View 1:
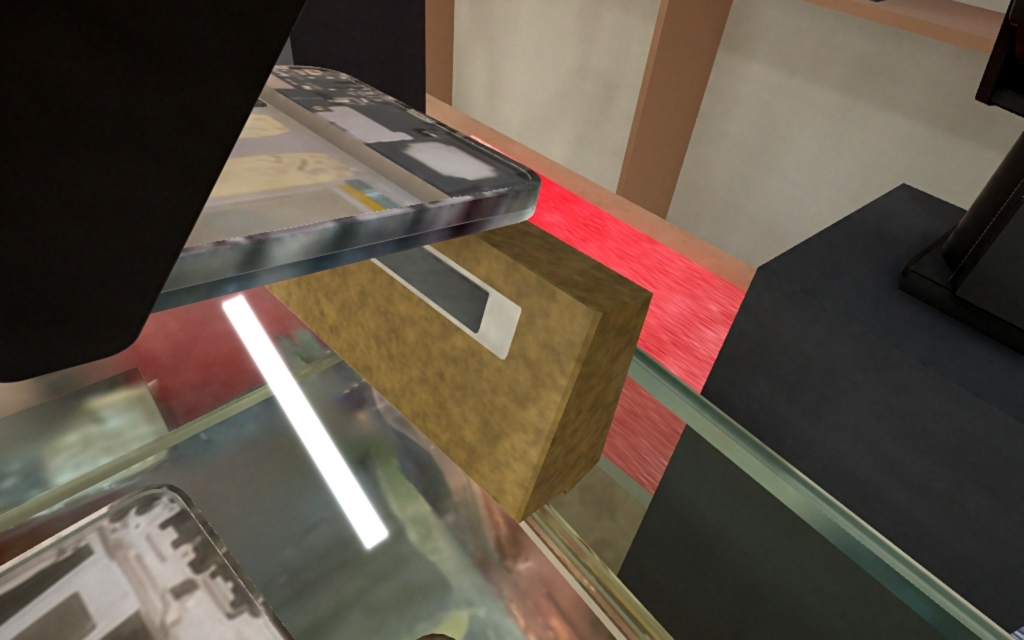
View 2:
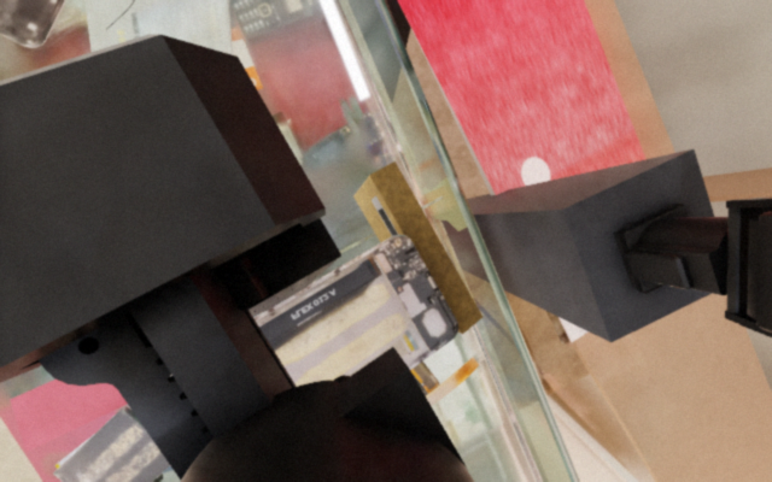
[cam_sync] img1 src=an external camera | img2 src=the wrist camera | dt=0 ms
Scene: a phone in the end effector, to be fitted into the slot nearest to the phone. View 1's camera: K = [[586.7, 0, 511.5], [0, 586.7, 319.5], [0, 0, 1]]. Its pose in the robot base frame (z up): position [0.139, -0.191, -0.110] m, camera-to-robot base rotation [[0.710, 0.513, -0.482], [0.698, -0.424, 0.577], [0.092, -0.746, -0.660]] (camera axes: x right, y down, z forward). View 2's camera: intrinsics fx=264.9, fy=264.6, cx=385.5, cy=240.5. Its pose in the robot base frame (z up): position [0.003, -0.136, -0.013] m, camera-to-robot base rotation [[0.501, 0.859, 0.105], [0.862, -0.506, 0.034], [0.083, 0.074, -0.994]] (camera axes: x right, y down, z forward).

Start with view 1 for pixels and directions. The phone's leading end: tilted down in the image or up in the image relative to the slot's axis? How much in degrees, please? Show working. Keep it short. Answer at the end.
Leading end at x=429, y=131
30 mm back along its center line: x=286, y=143
If it were straight, that would be at x=288, y=128
The difference has a component of 14.4 px down in the image
At about 6.53 px/mm, that's 14.4 / 6.53 = 2.2 mm
Its rear end leans asin(2.2 / 30) = 4° that way, so its leading end points up in the image
Answer: 4° up

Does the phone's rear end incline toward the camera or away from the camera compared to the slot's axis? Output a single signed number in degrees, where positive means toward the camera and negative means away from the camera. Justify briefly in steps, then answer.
If it were straight, the phone would be seen about 48° from end-on
It's seen about 51° from end-on
Its rear end leans 51 - 48 = 3° away from the camera, so its leading end points toward the camera
Answer: -3

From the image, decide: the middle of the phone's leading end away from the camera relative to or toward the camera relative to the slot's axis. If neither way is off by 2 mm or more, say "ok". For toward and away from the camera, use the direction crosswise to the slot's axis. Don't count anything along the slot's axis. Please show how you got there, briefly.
View 1: leading end at x=429, y=131, slot at x=379, y=239
View 2: leading end at x=433, y=281, slot at x=406, y=255
Let g be the gap along the axis, d the offset away from view 1's camera, and s the offset downward in view 1
s ≈ -22.1 mm
In view 1 it looks -13.1 mm out along the axis: 0.81 g + 0.59 d + 0.06 s = -13.1
In view 2 it looks 20.7 mm across the axis (down is positive): -0.97 d + 0.25 s = 20.7
Solving: g = 5.2 mm, d = -27.0 mm
Answer: Toward

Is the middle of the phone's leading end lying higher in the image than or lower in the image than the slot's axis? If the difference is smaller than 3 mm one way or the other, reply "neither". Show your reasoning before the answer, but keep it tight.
Leading end at x=429, y=131, slot at x=379, y=239
Gap along the axis ≈ 5.1 mm
Pushed straight in, it lands at x=448, y=131
Its miss has a component of 102.0 px up in the image
Scale that way ≈ 4.61 px/mm
Offset = 102.0 / 4.61 = 22.1 mm
Answer: Higher
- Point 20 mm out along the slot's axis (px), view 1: x=304, y=250
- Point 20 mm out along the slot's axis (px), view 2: x=383, y=270
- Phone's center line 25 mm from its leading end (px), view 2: x=397, y=305
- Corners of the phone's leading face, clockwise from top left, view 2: x=405, y=235, x=408, y=234, x=460, y=326, x=455, y=323
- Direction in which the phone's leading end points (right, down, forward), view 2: [0.84, -0.50, 0.21]
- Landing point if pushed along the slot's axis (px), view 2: x=439, y=276

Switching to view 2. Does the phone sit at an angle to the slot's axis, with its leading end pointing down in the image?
Yes

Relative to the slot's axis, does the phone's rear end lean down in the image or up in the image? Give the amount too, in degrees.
2° up
